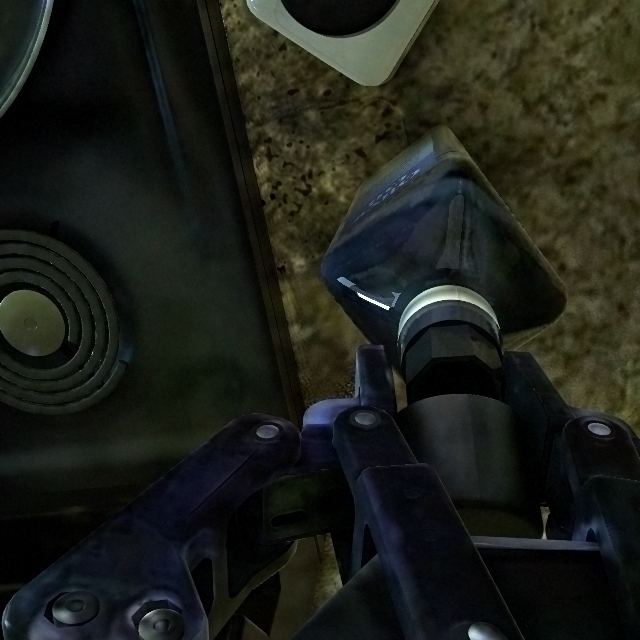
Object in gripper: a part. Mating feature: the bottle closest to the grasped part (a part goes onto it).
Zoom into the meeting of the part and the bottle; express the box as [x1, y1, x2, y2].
[320, 260, 600, 540]
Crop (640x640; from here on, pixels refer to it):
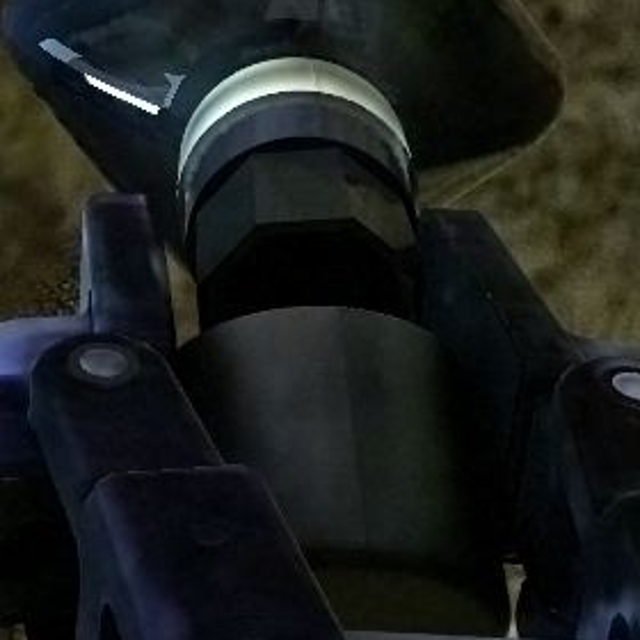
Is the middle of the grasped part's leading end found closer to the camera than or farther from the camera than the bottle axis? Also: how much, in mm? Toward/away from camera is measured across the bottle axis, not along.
farther, 0.4 mm
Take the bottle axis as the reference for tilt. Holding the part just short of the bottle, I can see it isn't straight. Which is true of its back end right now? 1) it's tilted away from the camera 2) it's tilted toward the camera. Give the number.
1
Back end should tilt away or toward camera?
toward
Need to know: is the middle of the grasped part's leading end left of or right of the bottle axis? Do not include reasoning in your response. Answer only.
left
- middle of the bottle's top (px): (311, 323)
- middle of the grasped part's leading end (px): (305, 399)
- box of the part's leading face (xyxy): [147, 304, 468, 480]
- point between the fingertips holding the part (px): (278, 272)
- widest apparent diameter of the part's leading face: 322 px
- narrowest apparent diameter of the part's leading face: 176 px
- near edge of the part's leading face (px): (290, 305)
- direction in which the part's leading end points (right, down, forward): [0.05, -0.73, 0.68]
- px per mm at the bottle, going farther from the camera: 8.1
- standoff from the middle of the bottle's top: 15.6 mm
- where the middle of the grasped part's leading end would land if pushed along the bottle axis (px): (296, 328)
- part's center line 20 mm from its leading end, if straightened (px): (318, 513)
